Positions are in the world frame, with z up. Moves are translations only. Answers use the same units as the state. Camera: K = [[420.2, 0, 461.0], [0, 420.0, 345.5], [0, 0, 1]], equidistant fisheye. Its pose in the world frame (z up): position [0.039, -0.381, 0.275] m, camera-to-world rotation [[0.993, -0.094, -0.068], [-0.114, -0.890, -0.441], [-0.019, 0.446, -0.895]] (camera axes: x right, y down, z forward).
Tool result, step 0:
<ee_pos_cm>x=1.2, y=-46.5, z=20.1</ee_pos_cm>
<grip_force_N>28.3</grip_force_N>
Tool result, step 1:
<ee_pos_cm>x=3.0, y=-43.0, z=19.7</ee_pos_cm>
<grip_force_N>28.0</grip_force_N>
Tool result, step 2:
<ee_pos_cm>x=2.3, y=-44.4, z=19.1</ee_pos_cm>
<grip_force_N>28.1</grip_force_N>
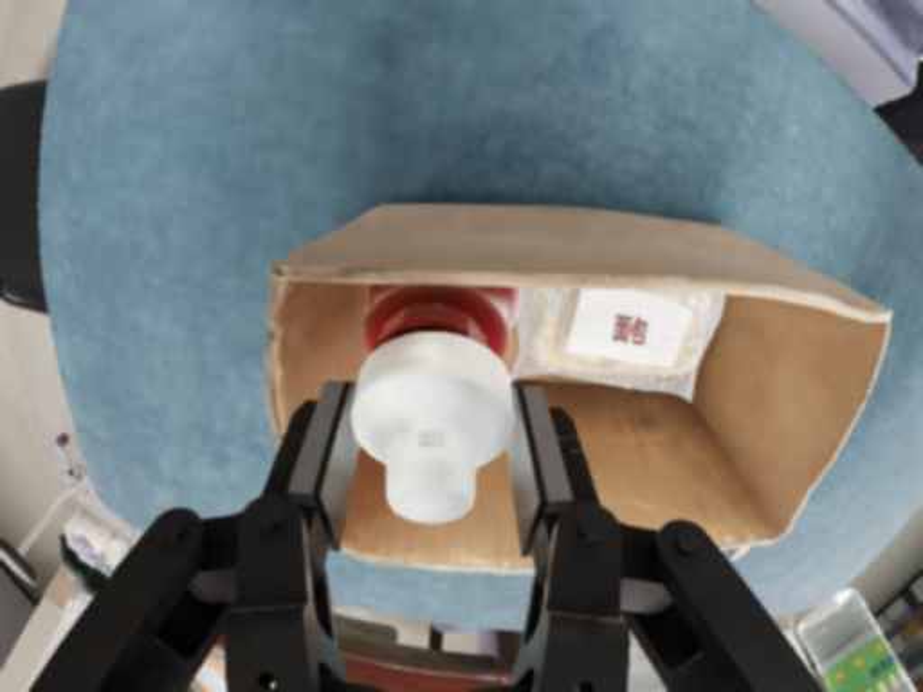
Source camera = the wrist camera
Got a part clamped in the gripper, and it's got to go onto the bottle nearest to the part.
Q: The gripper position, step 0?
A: x=1.2, y=-46.5, z=20.1
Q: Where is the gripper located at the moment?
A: x=2.3, y=-44.4, z=19.1
